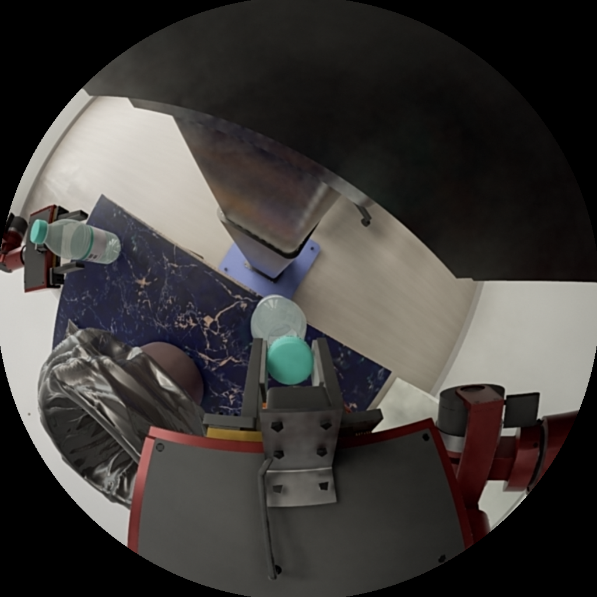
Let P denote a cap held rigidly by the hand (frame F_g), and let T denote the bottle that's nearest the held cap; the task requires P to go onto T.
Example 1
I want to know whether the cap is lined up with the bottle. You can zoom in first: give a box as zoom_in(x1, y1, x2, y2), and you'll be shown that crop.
zoom_in(240, 300, 340, 400)
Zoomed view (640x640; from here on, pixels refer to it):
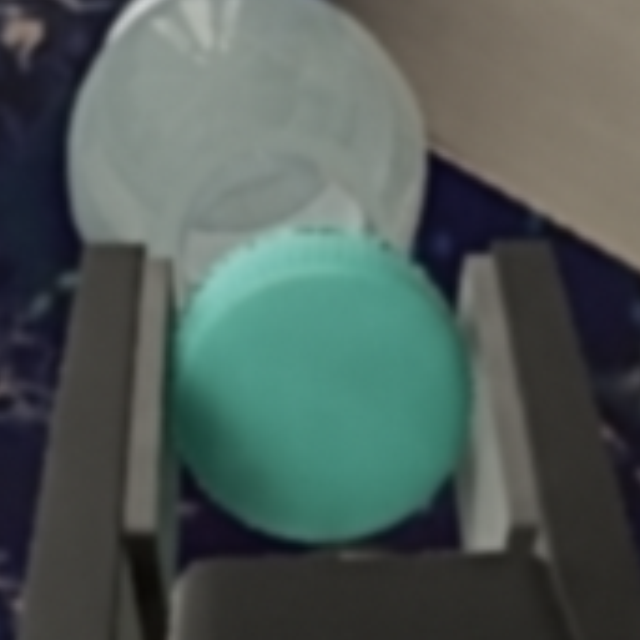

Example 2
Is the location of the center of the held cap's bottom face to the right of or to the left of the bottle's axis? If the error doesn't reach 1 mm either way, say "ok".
ok

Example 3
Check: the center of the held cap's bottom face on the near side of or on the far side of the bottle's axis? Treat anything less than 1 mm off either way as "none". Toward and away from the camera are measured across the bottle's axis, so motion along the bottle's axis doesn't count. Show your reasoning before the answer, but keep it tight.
Leading end at (316, 364), bottle at (274, 245)
Gap along the axis ≈ 28.0 mm
Pushed straight on, it lands at (293, 297)
Its miss has a component of 55.9 px to the far side
Scale that way ≈ 7.06 px/mm
Offset = 55.9 / 7.06 = 7.9 mm
=> far side

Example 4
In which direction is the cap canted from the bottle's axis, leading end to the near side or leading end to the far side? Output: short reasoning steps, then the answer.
Leading end at (316, 364)
10 mm back along its center line: (320, 388)
If it were straight, that would be at (327, 394)
The difference has a component of 6.9 px to the near side
At about 8.45 px/mm, that's 6.9 / 8.45 = 0.8 mm
Its tail end leans asin(0.8 / 10) = 5° that way, so its leading end points to the far side
=> far side
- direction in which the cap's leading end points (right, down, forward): [-0.09, 0.01, 1.00]
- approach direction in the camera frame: [-0.16, -0.05, 0.99]
